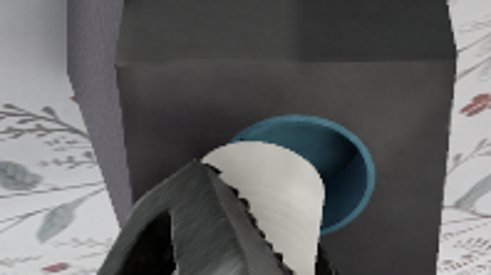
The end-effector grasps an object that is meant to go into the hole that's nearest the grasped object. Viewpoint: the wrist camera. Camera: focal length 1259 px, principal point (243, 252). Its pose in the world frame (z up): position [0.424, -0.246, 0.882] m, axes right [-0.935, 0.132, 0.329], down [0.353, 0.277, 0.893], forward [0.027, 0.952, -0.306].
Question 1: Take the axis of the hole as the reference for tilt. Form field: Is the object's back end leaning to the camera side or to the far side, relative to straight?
The back end leans 7° to the far side.
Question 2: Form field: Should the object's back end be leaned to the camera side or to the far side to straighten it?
The back end should be leaned 7° to the camera side.
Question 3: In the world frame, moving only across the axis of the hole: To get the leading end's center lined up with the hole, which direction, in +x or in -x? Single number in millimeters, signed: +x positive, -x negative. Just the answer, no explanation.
-3.4
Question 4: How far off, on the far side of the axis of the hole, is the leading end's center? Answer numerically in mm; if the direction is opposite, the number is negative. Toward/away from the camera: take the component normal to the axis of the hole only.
-6.9
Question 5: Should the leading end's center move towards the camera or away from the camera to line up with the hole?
Away
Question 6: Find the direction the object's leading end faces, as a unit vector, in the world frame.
[-0.38, 0.41, -0.83]
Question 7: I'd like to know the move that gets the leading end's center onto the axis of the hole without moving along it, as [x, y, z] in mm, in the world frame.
[-3.4, 6.5, 5.0]
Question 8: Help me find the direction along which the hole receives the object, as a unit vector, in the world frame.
[-0.24, 0.51, -0.83]
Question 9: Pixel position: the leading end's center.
(258, 187)
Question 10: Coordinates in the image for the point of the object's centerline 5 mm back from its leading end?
(254, 212)
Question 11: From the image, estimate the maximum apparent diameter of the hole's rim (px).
147 px
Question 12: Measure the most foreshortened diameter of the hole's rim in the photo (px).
113 px
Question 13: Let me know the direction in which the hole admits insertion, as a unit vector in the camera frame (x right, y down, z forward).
[0.02, -0.68, 0.73]
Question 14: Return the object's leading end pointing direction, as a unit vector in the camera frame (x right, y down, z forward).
[0.14, -0.76, 0.63]
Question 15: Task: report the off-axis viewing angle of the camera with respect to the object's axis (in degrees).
48°
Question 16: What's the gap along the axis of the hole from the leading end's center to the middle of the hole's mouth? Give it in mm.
10.1 mm
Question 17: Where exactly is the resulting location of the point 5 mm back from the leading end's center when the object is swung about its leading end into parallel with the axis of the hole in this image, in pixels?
(258, 209)
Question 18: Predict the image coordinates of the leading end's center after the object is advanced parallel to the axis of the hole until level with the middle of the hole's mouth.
(259, 146)
